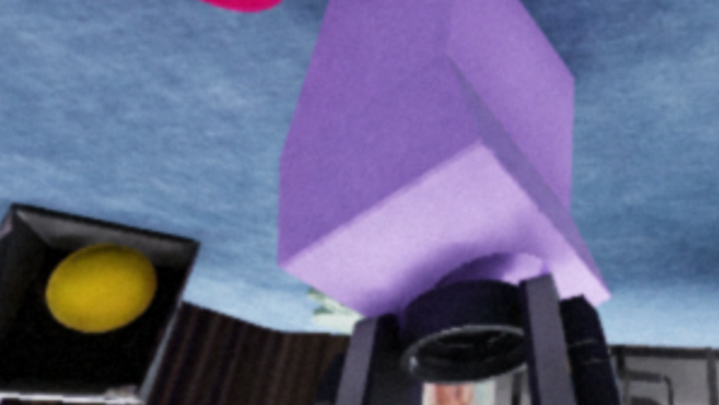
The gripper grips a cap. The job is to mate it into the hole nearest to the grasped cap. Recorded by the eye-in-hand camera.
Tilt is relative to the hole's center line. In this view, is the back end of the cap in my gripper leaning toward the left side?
Yes
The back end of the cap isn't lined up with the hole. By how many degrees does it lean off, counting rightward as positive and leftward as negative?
-10°
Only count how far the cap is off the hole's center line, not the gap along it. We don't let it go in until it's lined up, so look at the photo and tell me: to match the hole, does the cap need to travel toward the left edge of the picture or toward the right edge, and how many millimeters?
Toward the right edge, 5.4 mm
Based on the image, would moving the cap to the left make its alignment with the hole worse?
Yes
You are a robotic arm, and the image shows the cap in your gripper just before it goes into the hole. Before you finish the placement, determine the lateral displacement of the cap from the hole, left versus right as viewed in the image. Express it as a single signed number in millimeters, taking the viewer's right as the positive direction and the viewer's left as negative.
-5.4 mm
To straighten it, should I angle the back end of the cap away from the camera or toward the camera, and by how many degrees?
Toward the camera, 5 degrees
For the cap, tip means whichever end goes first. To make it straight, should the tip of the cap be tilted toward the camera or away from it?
The tip should be tilted 5° away from the camera.
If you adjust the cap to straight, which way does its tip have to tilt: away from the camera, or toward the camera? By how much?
Away from the camera, 5 degrees
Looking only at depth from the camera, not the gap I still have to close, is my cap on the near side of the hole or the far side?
It's on the near side.
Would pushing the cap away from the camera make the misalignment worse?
No
